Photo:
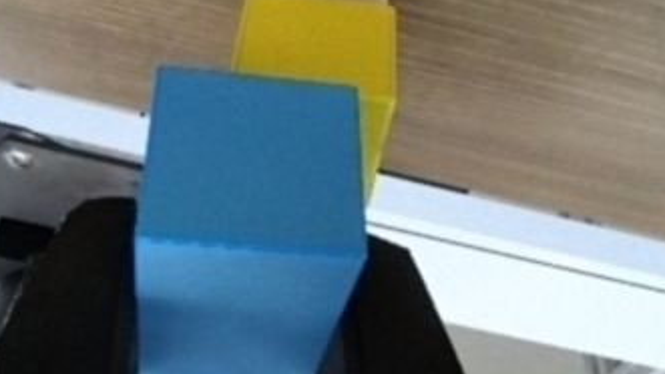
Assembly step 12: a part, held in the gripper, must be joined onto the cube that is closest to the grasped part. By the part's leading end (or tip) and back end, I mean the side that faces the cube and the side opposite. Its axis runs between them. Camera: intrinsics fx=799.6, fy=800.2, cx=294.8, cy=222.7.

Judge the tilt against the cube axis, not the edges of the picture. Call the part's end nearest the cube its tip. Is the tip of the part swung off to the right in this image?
No.

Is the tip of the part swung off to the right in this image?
No.

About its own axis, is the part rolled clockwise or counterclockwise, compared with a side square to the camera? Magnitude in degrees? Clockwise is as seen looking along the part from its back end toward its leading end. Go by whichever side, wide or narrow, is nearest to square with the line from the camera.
3.9° clockwise

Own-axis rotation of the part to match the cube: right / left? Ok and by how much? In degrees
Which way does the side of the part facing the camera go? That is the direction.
3.7° left

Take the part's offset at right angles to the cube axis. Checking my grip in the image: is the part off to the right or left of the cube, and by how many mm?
Left, 10.0 mm

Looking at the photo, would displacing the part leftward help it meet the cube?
No

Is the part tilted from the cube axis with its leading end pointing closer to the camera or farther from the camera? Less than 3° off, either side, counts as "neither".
closer

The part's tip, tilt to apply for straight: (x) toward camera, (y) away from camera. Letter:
y

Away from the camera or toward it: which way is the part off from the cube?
away

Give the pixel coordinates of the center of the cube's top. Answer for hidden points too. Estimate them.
(303,149)

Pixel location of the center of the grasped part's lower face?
(241,194)

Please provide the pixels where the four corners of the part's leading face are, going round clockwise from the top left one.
(157,63), (361,85), (298,283), (154,272)

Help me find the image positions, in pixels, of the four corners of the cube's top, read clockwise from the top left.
(226,75), (397,97), (369,213), (222,194)

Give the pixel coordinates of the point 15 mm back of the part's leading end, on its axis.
(237,267)

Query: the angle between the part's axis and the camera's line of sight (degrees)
54.7

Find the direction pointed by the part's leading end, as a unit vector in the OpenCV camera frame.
[0.00, -0.84, 0.55]

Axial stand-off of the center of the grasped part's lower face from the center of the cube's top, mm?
11.2 mm

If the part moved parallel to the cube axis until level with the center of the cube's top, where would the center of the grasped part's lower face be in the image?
(248,150)

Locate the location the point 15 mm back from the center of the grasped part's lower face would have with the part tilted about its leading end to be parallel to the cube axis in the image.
(229,259)
